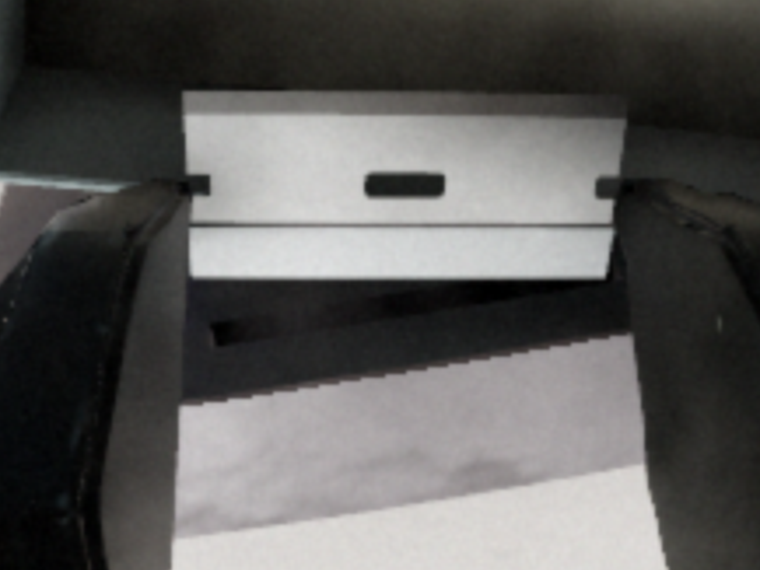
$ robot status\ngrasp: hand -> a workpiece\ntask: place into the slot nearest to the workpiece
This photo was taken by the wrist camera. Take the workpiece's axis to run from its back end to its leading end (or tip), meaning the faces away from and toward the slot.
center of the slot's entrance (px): [414, 302]
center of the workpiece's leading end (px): [400, 277]
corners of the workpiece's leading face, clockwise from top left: [192, 273], [602, 274], [604, 281], [191, 280]
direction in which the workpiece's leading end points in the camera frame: [-0.01, 0.84, 0.55]
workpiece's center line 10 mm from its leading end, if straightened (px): [386, 187]
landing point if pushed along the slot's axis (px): [409, 336]

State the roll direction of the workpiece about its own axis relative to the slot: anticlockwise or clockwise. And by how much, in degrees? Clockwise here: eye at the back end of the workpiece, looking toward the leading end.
3° clockwise

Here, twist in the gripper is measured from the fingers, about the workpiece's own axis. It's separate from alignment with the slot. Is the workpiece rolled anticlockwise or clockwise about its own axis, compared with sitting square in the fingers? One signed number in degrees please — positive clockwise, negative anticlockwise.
0

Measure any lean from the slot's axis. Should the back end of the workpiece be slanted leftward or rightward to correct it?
It should be slanted leftward.

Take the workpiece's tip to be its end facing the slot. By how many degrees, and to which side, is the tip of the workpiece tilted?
9° to the left

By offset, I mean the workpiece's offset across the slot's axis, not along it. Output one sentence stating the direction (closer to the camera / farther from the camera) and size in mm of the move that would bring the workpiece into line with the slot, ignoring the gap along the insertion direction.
Move it 5.3 mm farther from the camera.

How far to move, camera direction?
5.3 mm away from the camera.
